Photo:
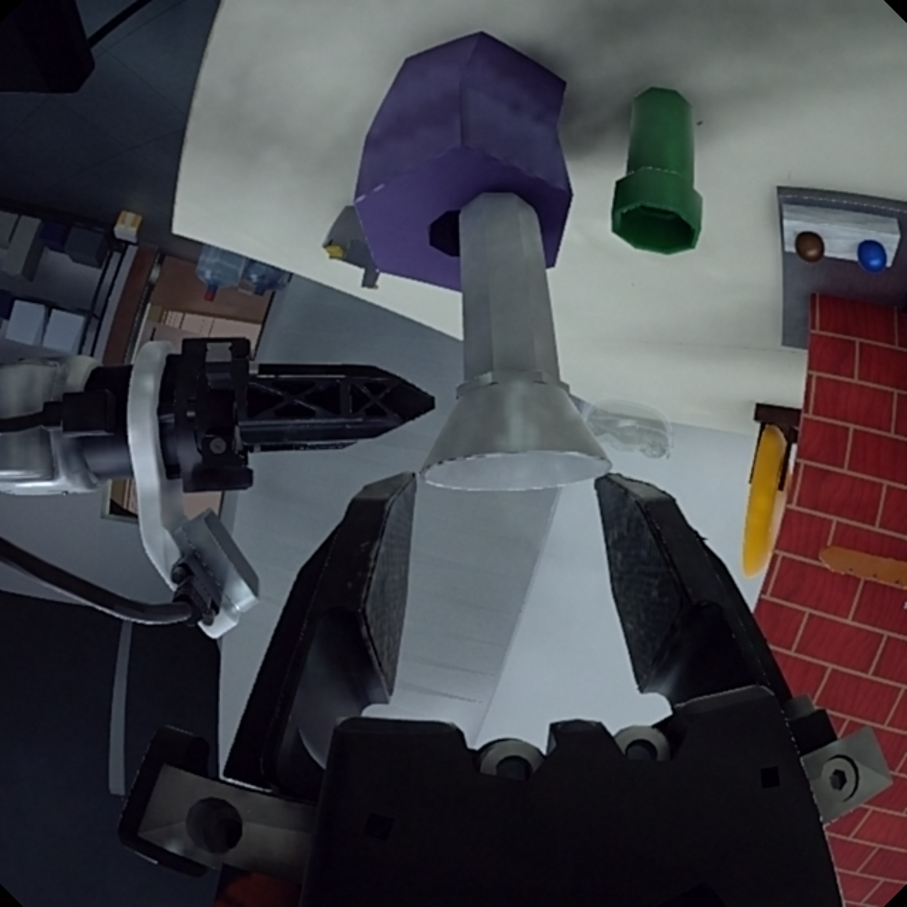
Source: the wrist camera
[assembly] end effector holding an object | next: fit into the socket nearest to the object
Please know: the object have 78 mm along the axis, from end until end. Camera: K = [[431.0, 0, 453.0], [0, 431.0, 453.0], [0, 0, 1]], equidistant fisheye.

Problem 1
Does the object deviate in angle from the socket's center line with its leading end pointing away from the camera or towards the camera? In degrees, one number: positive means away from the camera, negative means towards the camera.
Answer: 1
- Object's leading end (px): (496,216)
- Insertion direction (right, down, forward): [-0.01, -0.98, 0.21]
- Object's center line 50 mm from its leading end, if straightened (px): (507,364)
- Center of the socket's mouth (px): (464,234)
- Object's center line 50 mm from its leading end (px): (509,362)
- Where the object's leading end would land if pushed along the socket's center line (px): (496,213)
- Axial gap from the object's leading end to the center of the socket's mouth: 1.2 mm
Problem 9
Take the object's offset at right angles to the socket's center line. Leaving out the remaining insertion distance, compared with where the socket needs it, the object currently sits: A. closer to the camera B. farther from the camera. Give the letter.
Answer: A
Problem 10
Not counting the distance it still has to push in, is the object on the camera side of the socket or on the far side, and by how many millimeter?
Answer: On the camera side, 9.3 mm.
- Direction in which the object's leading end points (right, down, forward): [-0.01, -0.97, 0.24]
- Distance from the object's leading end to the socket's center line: 13.8 mm
